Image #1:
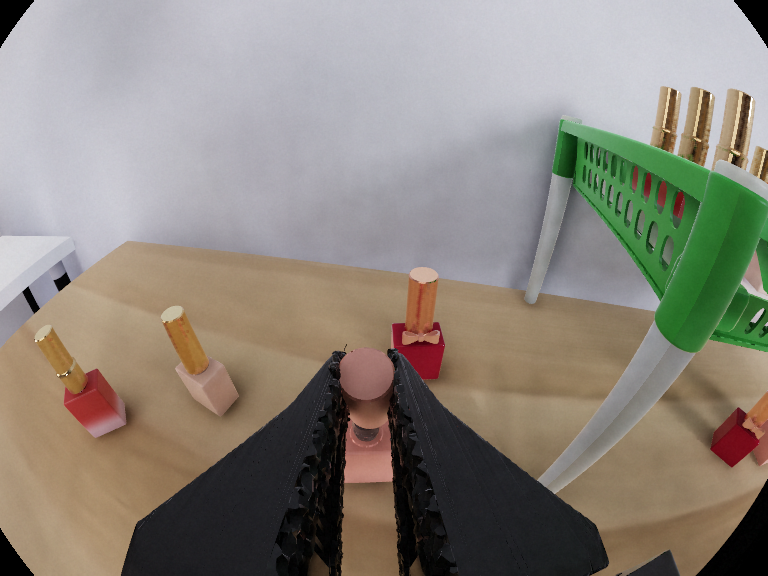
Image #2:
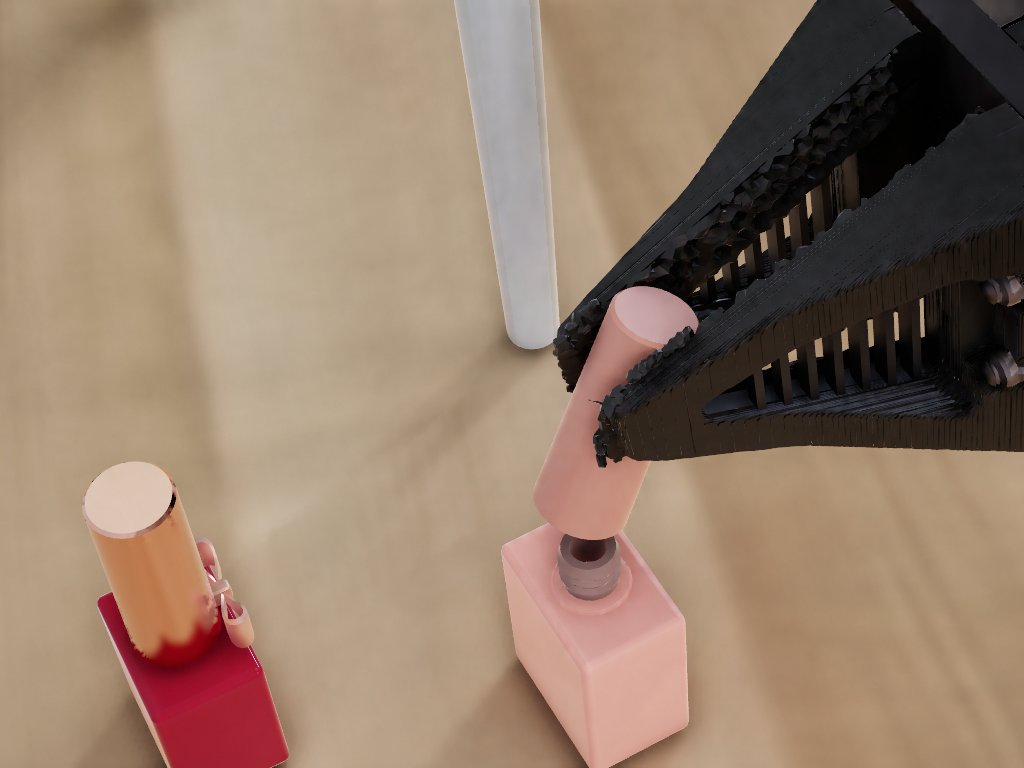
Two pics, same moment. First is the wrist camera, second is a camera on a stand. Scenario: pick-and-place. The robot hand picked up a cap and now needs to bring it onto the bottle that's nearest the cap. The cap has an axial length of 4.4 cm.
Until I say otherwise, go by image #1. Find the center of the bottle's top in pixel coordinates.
(365, 420)
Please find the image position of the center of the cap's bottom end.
(369, 407)
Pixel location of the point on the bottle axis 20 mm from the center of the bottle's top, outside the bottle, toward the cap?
(363, 392)
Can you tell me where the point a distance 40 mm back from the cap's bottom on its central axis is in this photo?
(366, 377)
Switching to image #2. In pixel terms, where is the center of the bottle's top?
(588, 546)
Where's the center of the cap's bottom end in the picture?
(580, 503)
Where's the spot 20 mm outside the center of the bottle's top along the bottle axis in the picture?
(581, 479)
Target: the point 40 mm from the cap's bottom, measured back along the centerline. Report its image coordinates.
(649, 333)
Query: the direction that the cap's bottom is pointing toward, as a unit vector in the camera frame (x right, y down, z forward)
[-0.26, 0.73, 0.64]
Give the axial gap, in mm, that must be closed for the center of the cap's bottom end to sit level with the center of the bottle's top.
10.4 mm
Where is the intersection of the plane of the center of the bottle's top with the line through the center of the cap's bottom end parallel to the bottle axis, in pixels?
(584, 537)
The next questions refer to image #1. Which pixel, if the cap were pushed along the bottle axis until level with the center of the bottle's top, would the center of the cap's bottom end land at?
(370, 420)
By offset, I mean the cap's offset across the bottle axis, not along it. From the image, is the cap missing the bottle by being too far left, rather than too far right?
No
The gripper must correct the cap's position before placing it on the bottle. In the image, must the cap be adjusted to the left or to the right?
To the left
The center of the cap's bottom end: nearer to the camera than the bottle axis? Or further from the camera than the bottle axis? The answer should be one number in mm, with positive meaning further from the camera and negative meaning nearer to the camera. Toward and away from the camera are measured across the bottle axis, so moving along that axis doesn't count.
-0.3
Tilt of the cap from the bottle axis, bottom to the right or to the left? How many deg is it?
Right, 1°
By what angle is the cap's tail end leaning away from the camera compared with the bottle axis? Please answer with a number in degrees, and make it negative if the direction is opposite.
-22
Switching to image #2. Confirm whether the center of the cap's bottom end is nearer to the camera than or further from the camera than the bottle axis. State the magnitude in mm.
Further, 1.9 mm
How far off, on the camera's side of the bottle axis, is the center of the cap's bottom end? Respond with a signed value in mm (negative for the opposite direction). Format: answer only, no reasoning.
-1.9
